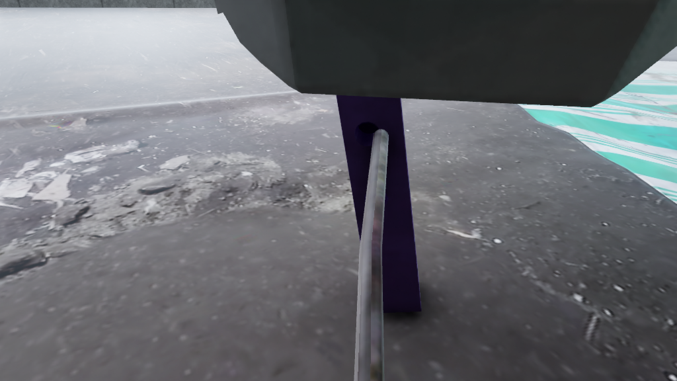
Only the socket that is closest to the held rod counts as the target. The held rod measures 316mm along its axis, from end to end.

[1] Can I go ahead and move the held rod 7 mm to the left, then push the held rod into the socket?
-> Not yet. Swing the held rod's tail end 11.3° nearer to the camera, pivoting on its leading end. Then make that move, and guide it straight in.
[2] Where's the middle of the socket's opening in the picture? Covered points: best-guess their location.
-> (367, 134)
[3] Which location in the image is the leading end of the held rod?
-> (381, 133)
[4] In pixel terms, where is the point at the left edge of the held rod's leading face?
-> (373, 133)
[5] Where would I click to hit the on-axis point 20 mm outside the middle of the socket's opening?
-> (364, 148)
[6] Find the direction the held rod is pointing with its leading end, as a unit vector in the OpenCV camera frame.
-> [0.11, -0.61, 0.79]
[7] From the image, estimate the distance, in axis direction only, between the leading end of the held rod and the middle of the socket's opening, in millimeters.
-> 0 mm
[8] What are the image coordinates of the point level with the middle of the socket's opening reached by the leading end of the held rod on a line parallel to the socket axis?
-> (381, 133)
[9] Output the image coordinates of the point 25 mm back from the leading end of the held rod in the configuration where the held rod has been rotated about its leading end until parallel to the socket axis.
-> (379, 152)
